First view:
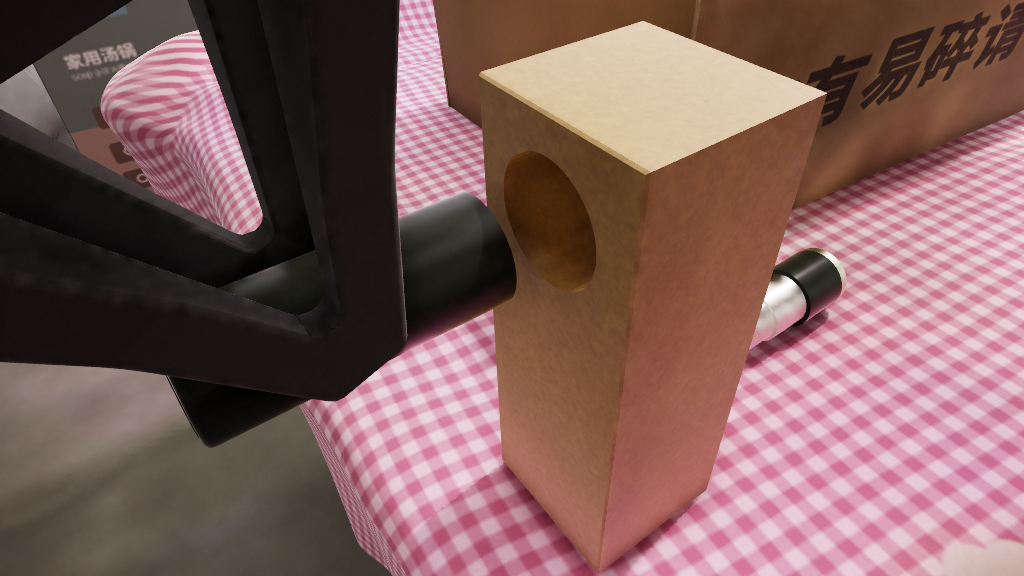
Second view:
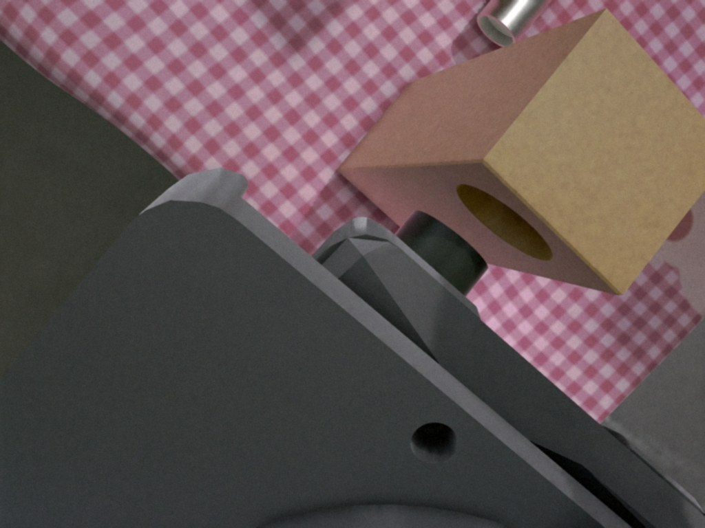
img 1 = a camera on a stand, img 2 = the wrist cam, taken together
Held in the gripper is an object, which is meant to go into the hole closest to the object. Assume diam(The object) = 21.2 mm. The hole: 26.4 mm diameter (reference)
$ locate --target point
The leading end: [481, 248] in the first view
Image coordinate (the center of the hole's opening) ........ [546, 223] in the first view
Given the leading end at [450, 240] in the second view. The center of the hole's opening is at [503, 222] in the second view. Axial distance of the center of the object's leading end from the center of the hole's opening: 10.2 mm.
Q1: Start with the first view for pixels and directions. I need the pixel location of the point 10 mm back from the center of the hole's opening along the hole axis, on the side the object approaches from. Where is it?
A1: [499, 244]
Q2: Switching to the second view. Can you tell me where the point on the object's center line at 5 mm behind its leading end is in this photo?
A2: [436, 257]
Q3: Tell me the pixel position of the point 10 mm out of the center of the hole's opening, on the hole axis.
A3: [475, 257]
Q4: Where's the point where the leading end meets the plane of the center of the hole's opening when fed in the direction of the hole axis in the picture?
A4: [478, 205]
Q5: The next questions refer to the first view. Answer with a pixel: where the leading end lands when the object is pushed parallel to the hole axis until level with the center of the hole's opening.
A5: [527, 227]
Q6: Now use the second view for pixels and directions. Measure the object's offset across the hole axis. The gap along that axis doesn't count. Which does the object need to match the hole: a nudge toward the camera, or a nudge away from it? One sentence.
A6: It needs a nudge toward the camera.
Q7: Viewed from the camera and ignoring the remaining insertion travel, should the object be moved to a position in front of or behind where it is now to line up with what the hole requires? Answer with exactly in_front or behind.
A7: in_front
